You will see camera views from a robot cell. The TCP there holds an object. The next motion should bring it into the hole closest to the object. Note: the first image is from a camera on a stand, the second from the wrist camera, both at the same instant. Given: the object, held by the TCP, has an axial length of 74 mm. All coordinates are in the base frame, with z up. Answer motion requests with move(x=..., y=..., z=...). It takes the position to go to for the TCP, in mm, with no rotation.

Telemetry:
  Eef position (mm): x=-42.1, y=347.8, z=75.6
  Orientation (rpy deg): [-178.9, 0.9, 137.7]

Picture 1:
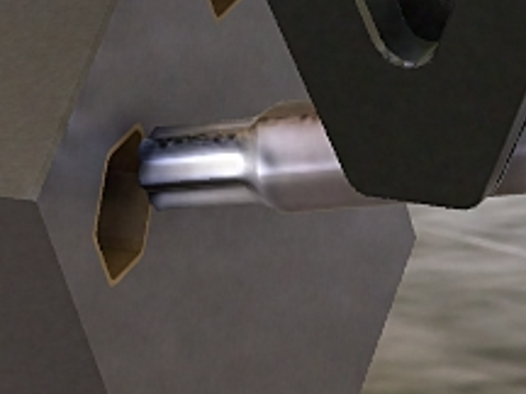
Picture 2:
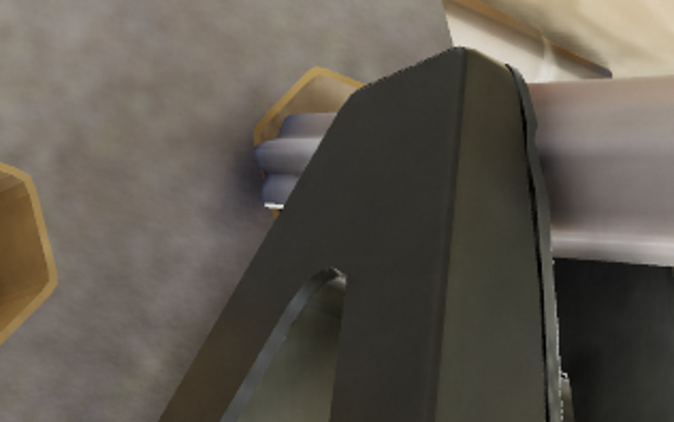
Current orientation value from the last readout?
[-178.9, 0.9, 137.7]
